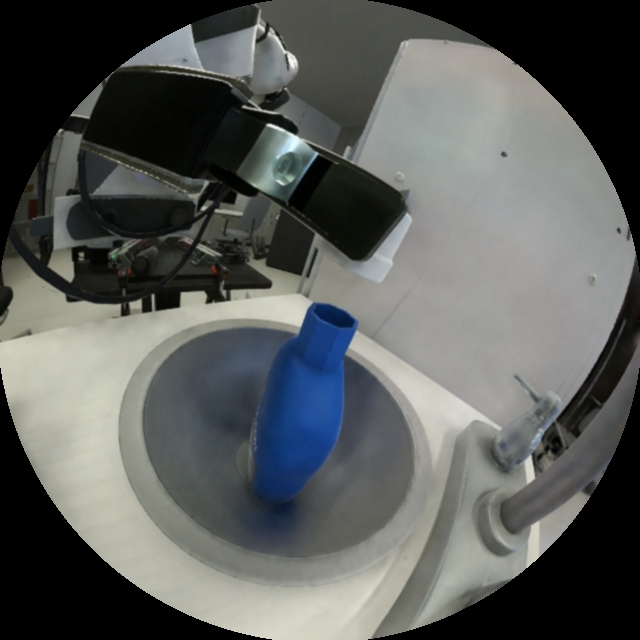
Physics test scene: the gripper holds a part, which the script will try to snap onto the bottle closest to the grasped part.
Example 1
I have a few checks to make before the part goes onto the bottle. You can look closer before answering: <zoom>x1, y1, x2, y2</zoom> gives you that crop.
<zoom>240, 210, 400, 370</zoom>
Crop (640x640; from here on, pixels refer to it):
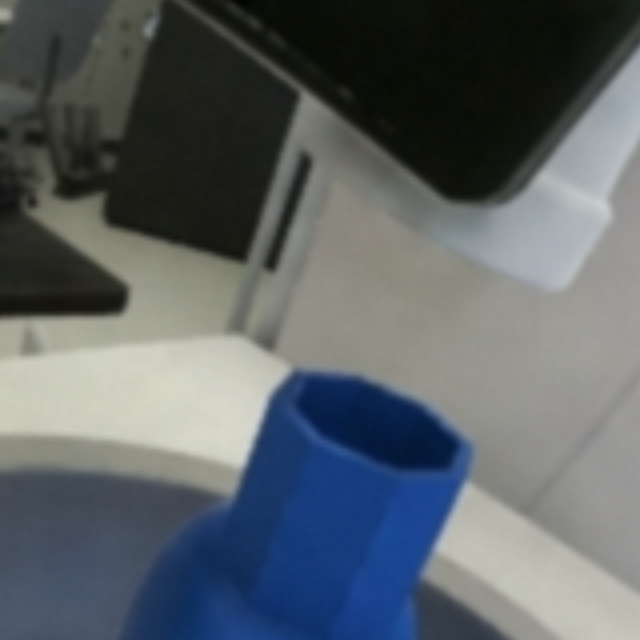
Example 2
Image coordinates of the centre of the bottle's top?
(377, 420)
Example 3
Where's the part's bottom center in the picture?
(433, 205)
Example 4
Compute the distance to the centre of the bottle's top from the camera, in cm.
8.2 cm
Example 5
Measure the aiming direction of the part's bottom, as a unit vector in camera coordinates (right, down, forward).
[-0.45, 0.77, 0.45]
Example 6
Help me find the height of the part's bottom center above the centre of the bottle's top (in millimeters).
20.5 mm
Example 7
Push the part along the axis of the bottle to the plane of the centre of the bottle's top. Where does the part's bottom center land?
(349, 420)
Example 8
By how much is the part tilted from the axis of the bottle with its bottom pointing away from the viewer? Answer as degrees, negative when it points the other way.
2.7
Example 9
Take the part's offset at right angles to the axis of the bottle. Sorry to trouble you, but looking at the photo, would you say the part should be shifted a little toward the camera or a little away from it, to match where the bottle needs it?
away
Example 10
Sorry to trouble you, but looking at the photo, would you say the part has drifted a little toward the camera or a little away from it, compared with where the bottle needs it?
toward
